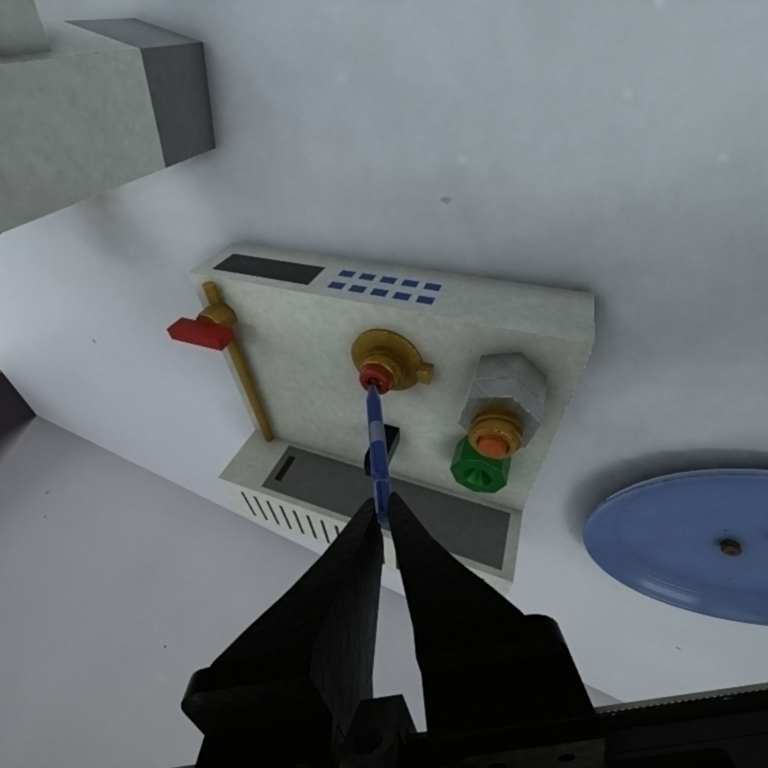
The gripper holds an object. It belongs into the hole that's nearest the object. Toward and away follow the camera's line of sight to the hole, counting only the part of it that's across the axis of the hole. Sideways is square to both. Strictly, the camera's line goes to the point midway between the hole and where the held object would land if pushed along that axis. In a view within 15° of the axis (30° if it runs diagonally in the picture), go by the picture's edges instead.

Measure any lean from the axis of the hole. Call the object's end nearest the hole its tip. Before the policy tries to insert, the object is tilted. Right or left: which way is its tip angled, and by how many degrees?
Left, 23 degrees

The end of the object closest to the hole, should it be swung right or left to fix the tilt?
It should be swung right.

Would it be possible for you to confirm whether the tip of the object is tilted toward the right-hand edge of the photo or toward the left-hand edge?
It is tilted toward the left-hand edge.

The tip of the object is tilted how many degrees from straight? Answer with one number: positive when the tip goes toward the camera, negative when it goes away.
-12°

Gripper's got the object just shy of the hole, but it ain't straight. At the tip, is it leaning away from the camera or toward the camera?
Away

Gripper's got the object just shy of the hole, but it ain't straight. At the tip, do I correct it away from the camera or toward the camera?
Toward
